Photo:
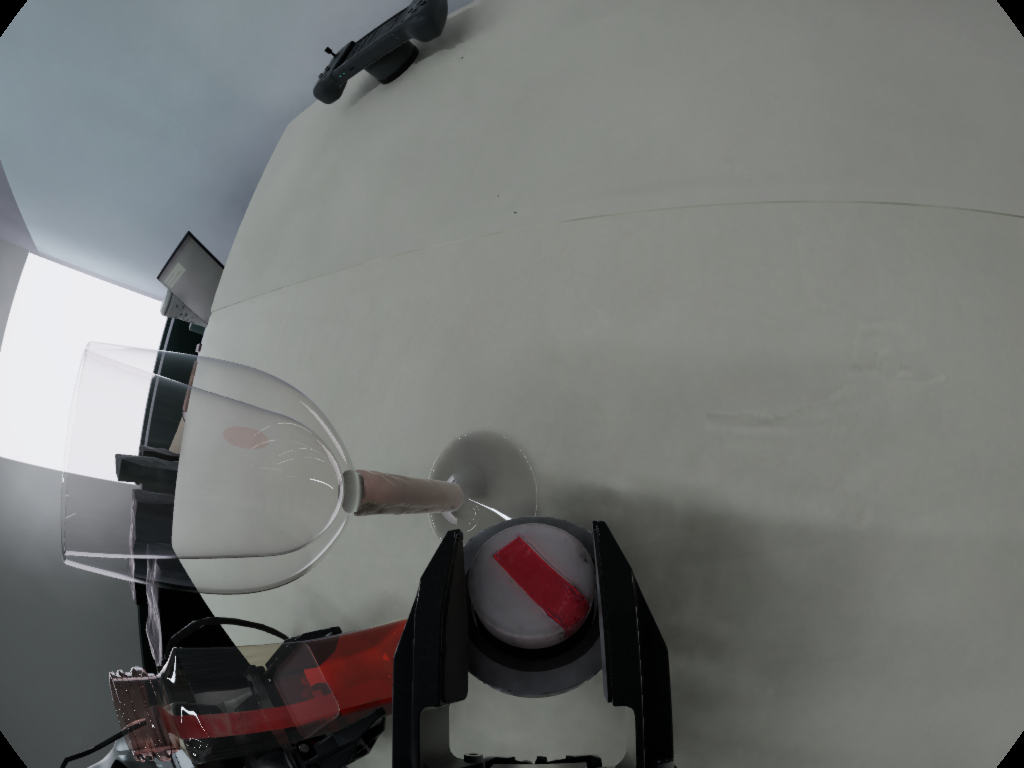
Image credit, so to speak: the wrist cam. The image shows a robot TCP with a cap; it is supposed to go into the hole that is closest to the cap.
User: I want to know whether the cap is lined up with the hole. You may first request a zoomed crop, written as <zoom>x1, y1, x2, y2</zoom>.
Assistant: <zoom>440, 470, 680, 710</zoom>
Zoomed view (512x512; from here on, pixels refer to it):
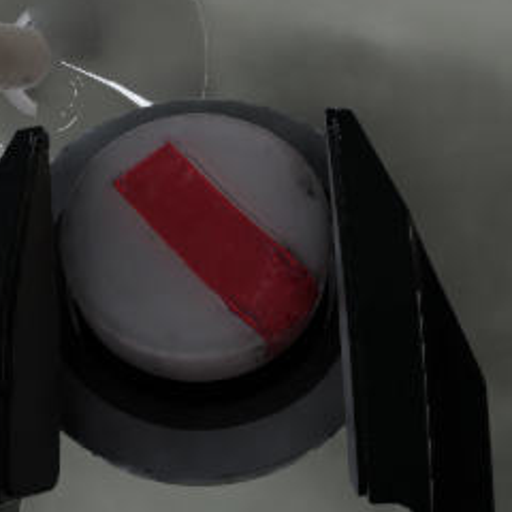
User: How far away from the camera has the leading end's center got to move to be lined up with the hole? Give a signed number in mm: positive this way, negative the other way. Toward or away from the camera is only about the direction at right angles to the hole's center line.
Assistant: -1.9
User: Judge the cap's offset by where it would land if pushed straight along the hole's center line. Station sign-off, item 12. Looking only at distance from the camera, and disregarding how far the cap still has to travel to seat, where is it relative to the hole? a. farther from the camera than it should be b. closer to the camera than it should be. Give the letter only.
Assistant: a
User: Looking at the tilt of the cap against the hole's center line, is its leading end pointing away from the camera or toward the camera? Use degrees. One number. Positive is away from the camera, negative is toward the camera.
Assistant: -1
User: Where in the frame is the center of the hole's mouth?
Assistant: (201, 276)
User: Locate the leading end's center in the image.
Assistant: (199, 260)
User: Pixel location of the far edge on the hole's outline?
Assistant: (194, 157)
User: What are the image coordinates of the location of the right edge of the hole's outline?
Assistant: (336, 265)
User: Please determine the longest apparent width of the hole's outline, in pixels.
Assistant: 269 px
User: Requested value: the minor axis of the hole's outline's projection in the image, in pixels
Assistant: 247 px
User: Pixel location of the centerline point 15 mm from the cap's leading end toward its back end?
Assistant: (195, 227)
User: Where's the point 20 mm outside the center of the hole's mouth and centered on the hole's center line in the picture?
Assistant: (199, 236)
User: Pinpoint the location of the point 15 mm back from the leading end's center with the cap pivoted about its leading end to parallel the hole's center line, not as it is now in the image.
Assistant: (197, 229)
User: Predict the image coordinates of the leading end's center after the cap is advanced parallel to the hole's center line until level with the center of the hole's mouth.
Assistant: (199, 265)
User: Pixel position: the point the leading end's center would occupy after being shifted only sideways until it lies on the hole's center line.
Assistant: (200, 271)
